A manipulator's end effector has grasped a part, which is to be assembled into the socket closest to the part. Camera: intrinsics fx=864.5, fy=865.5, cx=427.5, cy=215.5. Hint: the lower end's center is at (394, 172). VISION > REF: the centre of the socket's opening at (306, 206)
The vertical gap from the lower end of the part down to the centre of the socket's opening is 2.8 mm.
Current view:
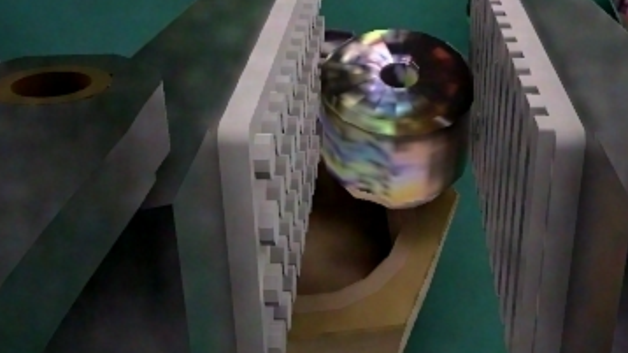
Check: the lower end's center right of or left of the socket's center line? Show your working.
Lower end at (394, 172), socket at (306, 206)
Gap along the axis ≈ 2.8 mm
Pushed straight in, it lands at (392, 182)
Its miss has a component of 82.3 px right
Scale that way ≈ 7.59 px/mm
Offset = 82.3 / 7.59 = 10.8 mm
Answer: right

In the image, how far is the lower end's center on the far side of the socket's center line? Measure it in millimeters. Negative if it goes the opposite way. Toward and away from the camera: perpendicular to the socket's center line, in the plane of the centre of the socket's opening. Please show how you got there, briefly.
Lower end at (394, 172), socket at (306, 206)
Gap along the axis ≈ 2.8 mm
Pushed straight in, it lands at (392, 182)
Its miss has a component of 32.2 px away from the camera
Scale that way ≈ 6.6 px/mm
Offset = 32.2 / 6.6 = 4.9 mm
Answer: +4.9

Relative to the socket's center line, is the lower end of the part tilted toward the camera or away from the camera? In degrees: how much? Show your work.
Lower end at (394, 172)
10 mm back along its center line: (396, 116)
If it were straight, that would be at (402, 130)
The difference has a component of 14.2 px away from the camera
At about 6.82 px/mm, that's 14.2 / 6.82 = 2.1 mm
Its back end leans asin(2.1 / 10) = 12° that way, so its lower end points toward the camera
Answer: toward, 12°

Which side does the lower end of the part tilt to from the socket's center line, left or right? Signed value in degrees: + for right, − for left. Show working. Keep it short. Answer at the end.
Lower end at (394, 172)
10 mm back along its center line: (396, 116)
If it were straight, that would be at (402, 130)
The difference has a component of 6.2 px left
At about 8.2 px/mm, that's 6.2 / 8.2 = 0.8 mm
Its back end leans asin(0.8 / 10) = 5° that way, so its lower end points right
Answer: +5
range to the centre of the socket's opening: 11.4 cm
